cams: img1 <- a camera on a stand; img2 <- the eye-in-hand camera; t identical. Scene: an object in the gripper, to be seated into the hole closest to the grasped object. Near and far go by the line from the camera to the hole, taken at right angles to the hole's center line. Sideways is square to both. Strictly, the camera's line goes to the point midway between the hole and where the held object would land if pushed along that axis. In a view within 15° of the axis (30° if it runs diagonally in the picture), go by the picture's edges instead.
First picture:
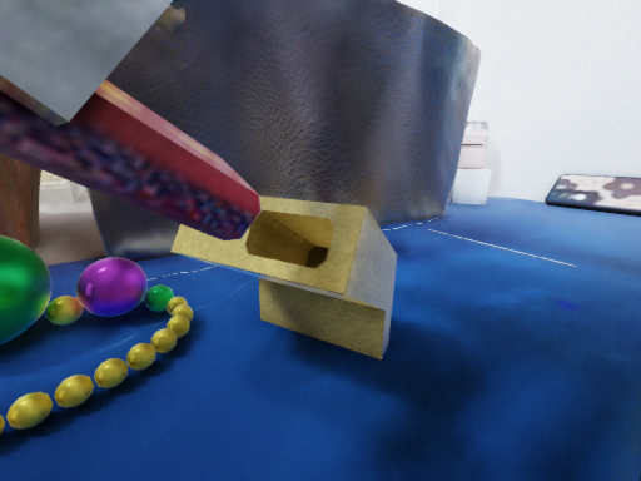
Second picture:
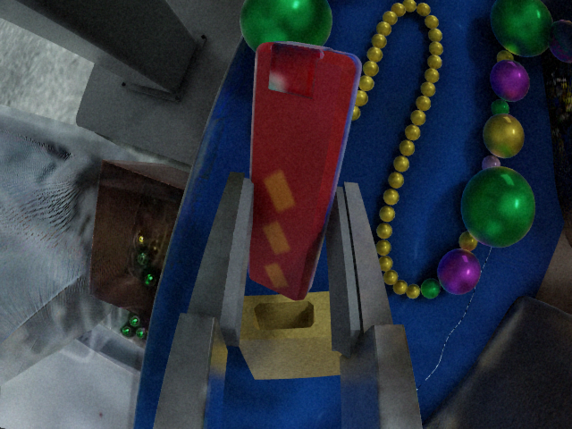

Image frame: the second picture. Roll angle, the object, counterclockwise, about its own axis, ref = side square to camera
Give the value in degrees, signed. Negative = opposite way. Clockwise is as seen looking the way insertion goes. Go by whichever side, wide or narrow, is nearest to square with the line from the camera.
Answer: -22
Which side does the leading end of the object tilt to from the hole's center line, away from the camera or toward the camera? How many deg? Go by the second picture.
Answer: Away, 1°
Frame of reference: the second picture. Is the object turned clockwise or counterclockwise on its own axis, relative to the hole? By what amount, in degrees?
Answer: Clockwise, 29°
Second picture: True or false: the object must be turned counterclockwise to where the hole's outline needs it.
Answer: True
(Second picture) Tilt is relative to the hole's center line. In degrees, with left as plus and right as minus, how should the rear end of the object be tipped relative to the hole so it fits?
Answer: +9°
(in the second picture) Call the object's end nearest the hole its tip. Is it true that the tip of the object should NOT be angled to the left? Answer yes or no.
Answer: yes
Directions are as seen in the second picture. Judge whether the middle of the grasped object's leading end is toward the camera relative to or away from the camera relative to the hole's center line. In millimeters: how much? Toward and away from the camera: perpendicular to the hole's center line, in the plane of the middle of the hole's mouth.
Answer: Toward, 0.6 mm
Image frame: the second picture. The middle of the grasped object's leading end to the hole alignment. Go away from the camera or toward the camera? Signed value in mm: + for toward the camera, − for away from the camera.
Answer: -0.6
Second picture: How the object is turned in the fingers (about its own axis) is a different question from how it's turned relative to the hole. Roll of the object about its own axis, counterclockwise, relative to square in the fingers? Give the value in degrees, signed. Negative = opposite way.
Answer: -27
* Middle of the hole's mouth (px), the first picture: (286, 237)
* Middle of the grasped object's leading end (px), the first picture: (231, 200)
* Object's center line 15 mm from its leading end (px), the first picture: (160, 161)
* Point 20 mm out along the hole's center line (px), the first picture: (241, 209)
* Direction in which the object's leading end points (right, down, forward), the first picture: [0.52, 0.31, 0.79]
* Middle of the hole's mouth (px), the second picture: (283, 315)
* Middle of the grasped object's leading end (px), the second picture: (278, 283)
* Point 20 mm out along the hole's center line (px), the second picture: (280, 288)
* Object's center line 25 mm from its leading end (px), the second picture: (285, 234)
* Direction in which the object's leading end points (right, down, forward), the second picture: [-0.10, 0.77, 0.63]
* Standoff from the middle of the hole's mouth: 23.7 mm
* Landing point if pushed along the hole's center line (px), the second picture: (283, 316)
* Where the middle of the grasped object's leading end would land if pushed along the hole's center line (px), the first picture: (287, 235)
